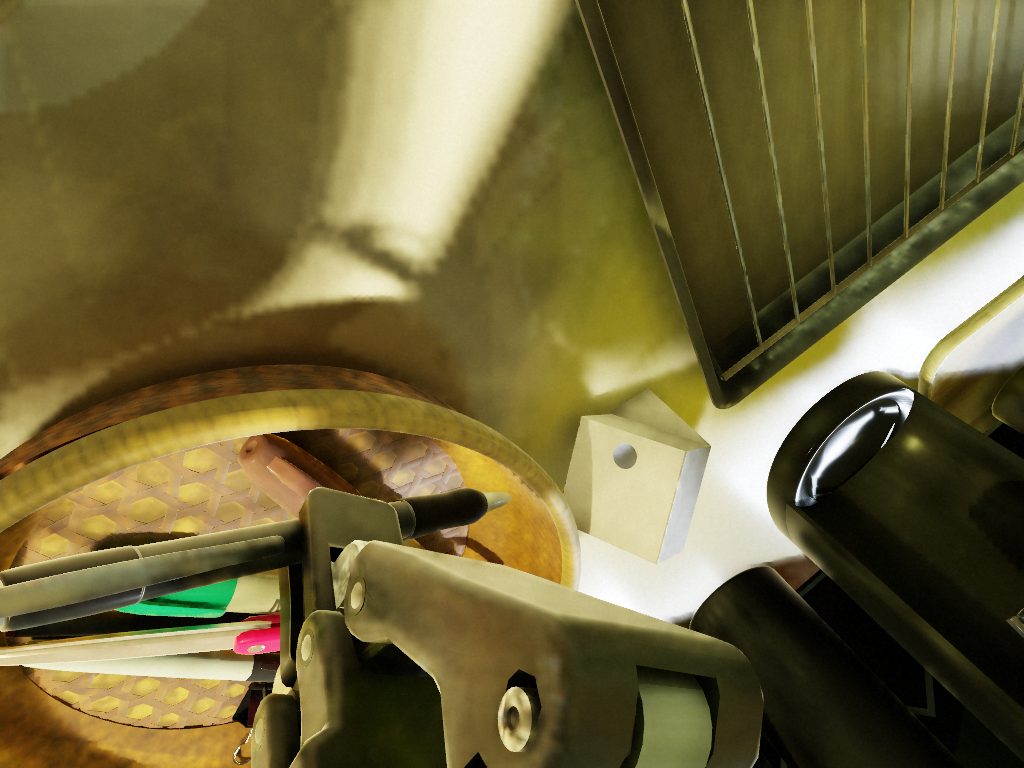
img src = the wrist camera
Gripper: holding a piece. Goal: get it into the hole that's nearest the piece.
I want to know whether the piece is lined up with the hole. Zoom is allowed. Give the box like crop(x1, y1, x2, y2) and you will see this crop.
crop(390, 310, 740, 660)
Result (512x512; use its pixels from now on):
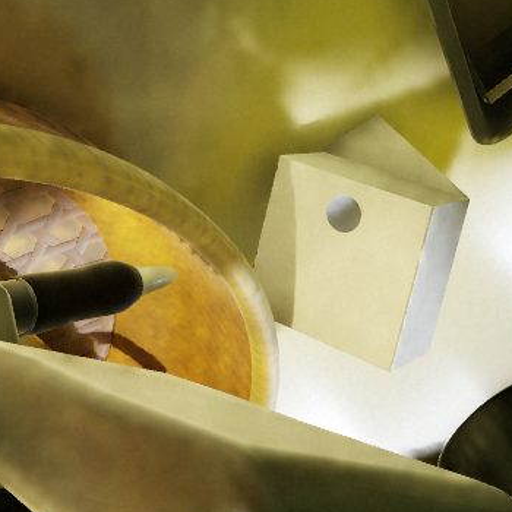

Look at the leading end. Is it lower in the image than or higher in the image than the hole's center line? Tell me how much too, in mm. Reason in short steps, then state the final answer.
Leading end at (172, 274), hole at (343, 213)
Gap along the axis ≈ 93.0 mm
Pushed straight in, it lands at (350, 233)
Its miss has a component of 21.1 px toward the bottom of the picture
Scale that way ≈ 3.36 px/mm
Offset = 21.1 / 3.36 = 6.3 mm
So: lower, 6.3 mm

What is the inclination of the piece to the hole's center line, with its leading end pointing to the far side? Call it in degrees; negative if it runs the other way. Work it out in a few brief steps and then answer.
Leading end at (172, 274)
30 mm back along its center line: (82, 293)
If it were straight, that would be at (83, 295)
The difference has a component of 0.7 px to the far side
At about 3.87 px/mm, that's 0.7 / 3.87 = 0.2 mm
Its back end leans asin(0.2 / 30) = 0° that way
So: 0

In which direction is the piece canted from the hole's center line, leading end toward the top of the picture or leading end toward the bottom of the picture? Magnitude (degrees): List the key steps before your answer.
Leading end at (172, 274)
30 mm back along its center line: (82, 293)
If it were straight, that would be at (83, 295)
The difference has a component of 2.2 px toward the top of the picture
At about 5.21 px/mm, that's 2.2 / 5.21 = 0.4 mm
Its back end leans asin(0.4 / 30) = 1° that way, so its leading end points toward the bottom of the picture
So: down, 1°

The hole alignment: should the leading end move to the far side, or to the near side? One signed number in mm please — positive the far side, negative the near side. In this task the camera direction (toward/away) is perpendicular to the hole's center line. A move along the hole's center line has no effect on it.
0.9

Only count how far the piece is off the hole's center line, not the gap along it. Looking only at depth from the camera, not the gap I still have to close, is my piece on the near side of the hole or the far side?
It's on the near side.

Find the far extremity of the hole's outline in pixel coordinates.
(327, 217)

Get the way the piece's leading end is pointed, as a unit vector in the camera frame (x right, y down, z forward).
[0.58, 0.02, 0.81]

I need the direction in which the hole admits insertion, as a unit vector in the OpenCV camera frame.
[0.57, 0.01, 0.82]

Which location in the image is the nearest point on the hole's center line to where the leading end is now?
(163, 247)
